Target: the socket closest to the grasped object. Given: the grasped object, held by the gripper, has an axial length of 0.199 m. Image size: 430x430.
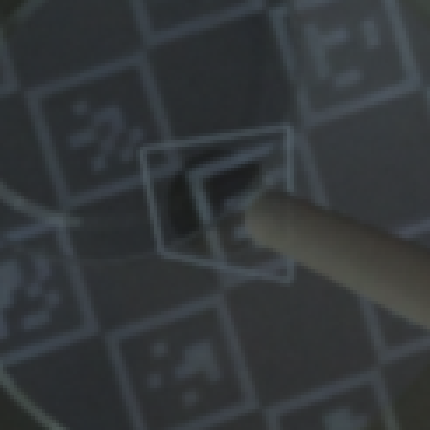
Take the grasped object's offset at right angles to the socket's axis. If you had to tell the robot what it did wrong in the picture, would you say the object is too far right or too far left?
I'd say it's too far right.

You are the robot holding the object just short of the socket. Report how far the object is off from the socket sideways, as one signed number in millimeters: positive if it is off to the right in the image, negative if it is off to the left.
+3.5 mm

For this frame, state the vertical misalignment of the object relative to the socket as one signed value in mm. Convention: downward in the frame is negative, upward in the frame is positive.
-1.3 mm

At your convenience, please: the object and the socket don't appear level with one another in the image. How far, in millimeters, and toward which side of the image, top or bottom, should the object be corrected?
Toward the top, 1.3 mm

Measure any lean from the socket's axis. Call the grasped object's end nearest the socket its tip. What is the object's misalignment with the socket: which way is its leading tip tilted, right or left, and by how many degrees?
Left, 4 degrees

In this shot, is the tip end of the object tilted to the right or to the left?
It's tilted to the left.

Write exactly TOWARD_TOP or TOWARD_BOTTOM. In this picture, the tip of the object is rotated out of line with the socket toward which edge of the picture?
TOWARD_BOTTOM

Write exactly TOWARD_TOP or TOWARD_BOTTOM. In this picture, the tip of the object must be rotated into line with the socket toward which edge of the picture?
TOWARD_TOP
